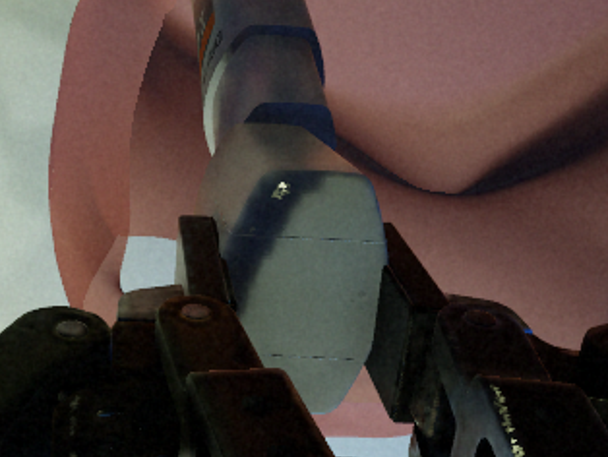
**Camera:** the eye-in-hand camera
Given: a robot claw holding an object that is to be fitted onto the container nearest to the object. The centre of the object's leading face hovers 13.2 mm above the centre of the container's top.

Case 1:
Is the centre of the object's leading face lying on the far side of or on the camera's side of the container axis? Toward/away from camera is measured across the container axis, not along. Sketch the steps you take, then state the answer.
Leading end at (258,224), container at (276,173)
Gap along the axis ≈ 13.2 mm
Pushed straight on, it lands at (252,184)
Its miss has a component of 6.4 px away from the camera
Scale that way ≈ 3.19 px/mm
Offset = 6.4 / 3.19 = 2.0 mm
Answer: far side
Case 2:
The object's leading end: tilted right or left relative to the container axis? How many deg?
7° left
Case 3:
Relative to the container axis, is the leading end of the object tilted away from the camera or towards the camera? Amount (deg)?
26° away
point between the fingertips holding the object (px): (277,264)
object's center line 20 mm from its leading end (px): (275,253)
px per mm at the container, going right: 4.4
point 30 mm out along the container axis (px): (294,269)
